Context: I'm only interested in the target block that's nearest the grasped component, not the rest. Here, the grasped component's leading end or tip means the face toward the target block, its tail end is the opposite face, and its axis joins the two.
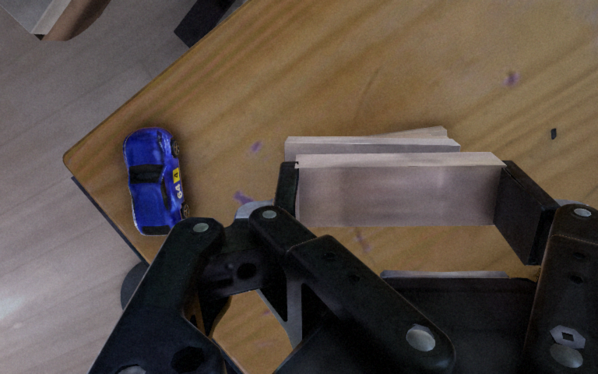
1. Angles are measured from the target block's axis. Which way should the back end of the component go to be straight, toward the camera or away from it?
Toward the camera, by 7.1°.
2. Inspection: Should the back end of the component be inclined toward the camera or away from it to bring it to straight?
The back end should be inclined 7.1° toward the camera.
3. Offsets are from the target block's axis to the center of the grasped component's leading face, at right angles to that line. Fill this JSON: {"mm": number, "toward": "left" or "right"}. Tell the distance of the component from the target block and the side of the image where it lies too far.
{"mm": 7, "toward": "right"}
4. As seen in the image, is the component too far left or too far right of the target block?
Too far right
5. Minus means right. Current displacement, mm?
-7 mm
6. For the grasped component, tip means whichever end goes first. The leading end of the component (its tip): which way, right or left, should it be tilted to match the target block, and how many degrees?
Right, 2.3°
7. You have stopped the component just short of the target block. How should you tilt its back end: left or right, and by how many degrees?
Left, 2.3°
